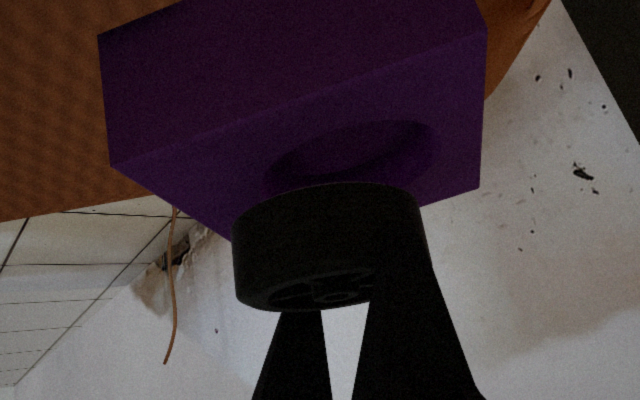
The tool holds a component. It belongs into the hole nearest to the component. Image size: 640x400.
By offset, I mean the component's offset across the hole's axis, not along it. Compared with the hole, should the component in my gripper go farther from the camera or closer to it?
It should go farther from the camera.

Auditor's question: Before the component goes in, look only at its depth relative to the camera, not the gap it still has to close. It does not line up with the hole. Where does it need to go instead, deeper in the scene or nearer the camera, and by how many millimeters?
Deeper in the scene, 5.6 mm

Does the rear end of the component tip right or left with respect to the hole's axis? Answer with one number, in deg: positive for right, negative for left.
-6

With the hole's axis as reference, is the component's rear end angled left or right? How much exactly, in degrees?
6° left

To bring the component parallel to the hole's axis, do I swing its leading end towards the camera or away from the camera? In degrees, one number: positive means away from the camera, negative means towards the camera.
0

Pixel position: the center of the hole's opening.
(351, 172)

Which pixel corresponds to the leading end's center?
(323, 212)

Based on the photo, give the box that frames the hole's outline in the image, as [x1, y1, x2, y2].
[260, 119, 442, 212]

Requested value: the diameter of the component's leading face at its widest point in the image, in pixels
172

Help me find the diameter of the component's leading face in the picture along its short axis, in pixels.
61

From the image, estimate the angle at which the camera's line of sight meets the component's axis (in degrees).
69

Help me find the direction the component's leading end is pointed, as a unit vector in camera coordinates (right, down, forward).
[-0.14, -0.92, 0.37]

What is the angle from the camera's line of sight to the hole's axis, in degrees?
66

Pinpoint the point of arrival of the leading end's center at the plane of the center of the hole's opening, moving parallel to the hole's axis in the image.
(312, 172)

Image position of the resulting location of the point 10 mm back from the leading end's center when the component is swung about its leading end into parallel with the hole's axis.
(334, 254)
